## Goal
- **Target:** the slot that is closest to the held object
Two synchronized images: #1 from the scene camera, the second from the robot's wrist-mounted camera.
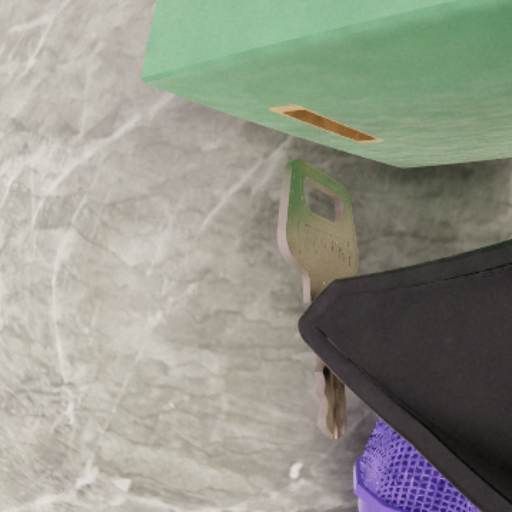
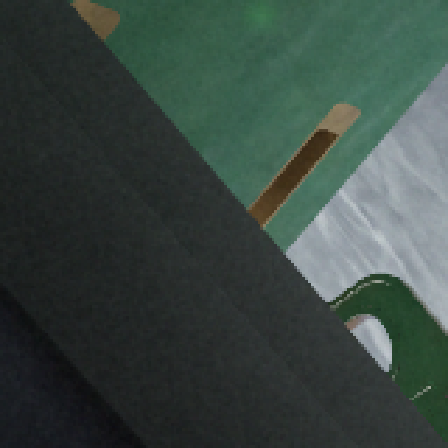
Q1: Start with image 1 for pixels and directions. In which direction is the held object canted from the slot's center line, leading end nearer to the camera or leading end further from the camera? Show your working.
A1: If it were straight, the held object would be seen about 83° from end-on
It's seen about 67° from end-on
Its rear end leans 83 - 67 = 16° nearer to the camera, so its leading end points further from the camera
So: Further
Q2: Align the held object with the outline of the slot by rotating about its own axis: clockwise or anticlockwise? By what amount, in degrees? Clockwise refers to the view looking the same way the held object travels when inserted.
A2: 2 deg anticlockwise
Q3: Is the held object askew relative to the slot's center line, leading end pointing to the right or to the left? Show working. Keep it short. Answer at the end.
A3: Leading end at (319, 173)
50 mm back along its center line: (333, 431)
If it were straight, that would be at (317, 409)
The difference has a component of 15.8 px to the right
At about 5.5 px/mm, that's 15.8 / 5.5 = 2.9 mm
Its rear end leans asin(2.9 / 50) = 3° that way, so its leading end points to the left
So: Left
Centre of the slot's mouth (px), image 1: (334, 127)
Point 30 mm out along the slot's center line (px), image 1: (332, 275)
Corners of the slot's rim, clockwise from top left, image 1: (279, 112), (303, 109), (378, 139), (357, 141)
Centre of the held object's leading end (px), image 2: (300, 327)
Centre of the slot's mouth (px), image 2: (231, 247)
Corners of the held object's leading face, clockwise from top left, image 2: (210, 386), (383, 260), (392, 265), (221, 390)
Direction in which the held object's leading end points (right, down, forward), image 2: [-0.42, -0.74, 0.53]
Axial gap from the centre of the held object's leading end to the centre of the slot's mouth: 9.5 mm
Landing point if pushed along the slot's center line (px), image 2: (234, 258)
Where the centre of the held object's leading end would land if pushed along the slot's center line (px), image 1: (321, 127)
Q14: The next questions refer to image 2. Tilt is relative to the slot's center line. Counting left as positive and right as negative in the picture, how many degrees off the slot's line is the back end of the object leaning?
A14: 15°
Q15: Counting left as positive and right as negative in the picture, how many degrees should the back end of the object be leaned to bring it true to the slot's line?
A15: -15°
